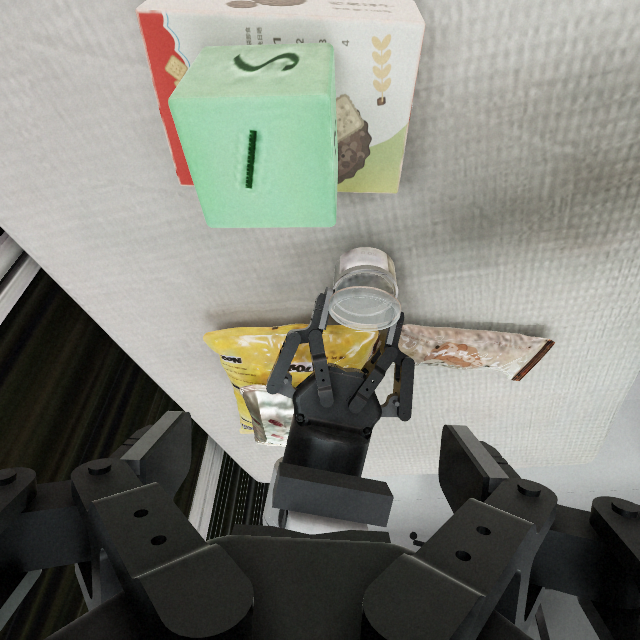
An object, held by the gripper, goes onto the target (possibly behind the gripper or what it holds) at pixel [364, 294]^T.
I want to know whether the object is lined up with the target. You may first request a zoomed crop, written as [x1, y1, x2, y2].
[310, 250, 430, 370]
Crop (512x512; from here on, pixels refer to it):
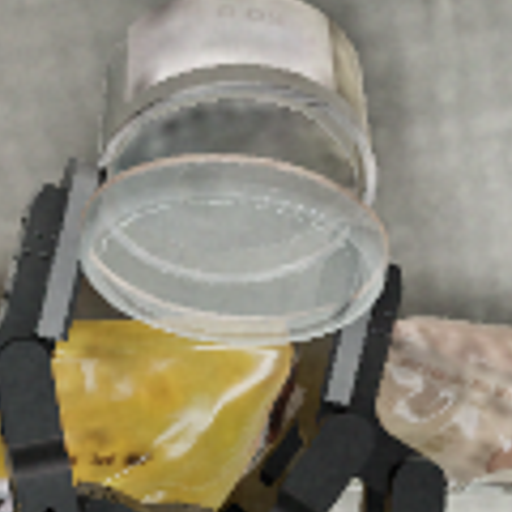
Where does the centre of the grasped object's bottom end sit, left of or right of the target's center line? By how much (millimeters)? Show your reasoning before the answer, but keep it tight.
Leading end at [233, 241], target at [234, 191]
Gap along the axis ≈ 14.4 mm
Pushed straight on, it lands at [231, 191]
Its miss has a component of 3.3 px left
Scale that way ≈ 4.79 px/mm
Offset = 3.3 / 4.79 = 0.7 mm
Final answer: Left, 0.7 mm
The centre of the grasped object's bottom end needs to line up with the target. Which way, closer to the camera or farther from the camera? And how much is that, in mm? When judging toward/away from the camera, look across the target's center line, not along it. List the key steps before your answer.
Leading end at [233, 241], target at [234, 191]
Gap along the axis ≈ 14.4 mm
Pushed straight on, it lands at [231, 191]
Its miss has a component of 0.3 px farther from the camera
Scale that way ≈ 3.36 px/mm
Offset = 0.3 / 3.36 = 0.1 mm
Final answer: Closer, 0.1 mm
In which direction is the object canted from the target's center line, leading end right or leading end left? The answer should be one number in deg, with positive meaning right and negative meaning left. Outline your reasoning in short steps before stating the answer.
Leading end at [233, 241]
10 mm back along its center line: [228, 283]
If it were straight, that would be at [234, 277]
The difference has a component of 6.1 px left
At about 4.98 px/mm, that's 6.1 / 4.98 = 1.2 mm
Its back end leans asin(1.2 / 10) = 7° that way, so its leading end points right
Final answer: 7
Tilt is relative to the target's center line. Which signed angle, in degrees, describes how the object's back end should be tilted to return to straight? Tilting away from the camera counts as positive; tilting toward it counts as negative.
-11°
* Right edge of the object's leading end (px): [389, 251]
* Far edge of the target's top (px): [237, 285]
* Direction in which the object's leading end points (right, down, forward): [0.14, -0.86, 0.49]
